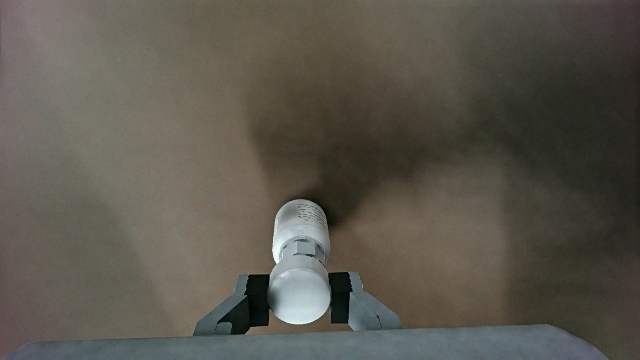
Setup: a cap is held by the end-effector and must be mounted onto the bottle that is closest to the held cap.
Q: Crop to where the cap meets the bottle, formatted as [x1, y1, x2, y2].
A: [250, 210, 350, 310]
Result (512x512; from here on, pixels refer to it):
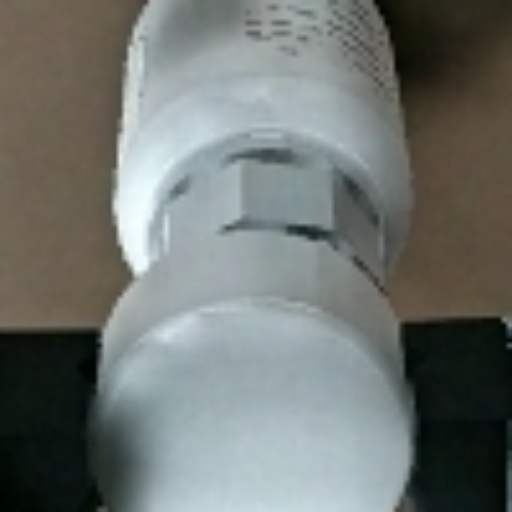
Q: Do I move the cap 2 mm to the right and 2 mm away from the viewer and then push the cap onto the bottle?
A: No. Tilt the cap's back end 7° away from the viewer, pivoting on its leading end. Then make that move, and guide it straight on.
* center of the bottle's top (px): x=268, y=315
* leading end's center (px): x=252, y=365
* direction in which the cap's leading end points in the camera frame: [-0.05, -0.29, 0.96]
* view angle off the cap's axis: 32°
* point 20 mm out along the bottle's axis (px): x=272, y=450
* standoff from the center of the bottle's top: 10 mm
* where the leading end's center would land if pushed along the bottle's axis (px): x=251, y=299
